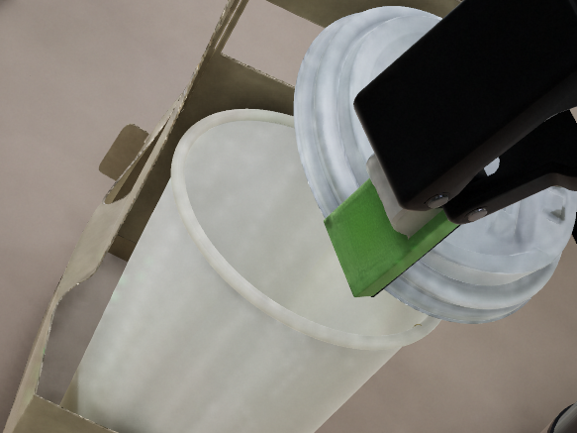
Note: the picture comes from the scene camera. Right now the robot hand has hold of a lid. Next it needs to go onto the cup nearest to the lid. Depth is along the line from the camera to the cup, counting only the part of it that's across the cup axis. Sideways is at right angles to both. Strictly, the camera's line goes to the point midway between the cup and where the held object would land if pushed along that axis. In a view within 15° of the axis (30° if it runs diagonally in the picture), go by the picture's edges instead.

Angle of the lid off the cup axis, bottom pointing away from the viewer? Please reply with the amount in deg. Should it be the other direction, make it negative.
+10
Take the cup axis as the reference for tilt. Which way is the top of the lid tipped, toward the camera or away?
toward
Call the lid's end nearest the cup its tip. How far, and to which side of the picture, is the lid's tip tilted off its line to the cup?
16° to the left
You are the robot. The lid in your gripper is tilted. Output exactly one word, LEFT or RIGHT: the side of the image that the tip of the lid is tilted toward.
LEFT
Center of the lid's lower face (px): (428, 163)
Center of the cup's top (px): (318, 217)
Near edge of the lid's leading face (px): (350, 257)
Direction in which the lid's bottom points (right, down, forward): [-0.55, 0.39, 0.74]
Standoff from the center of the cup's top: 33.1 mm
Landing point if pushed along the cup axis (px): (368, 242)
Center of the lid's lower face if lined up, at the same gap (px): (376, 136)
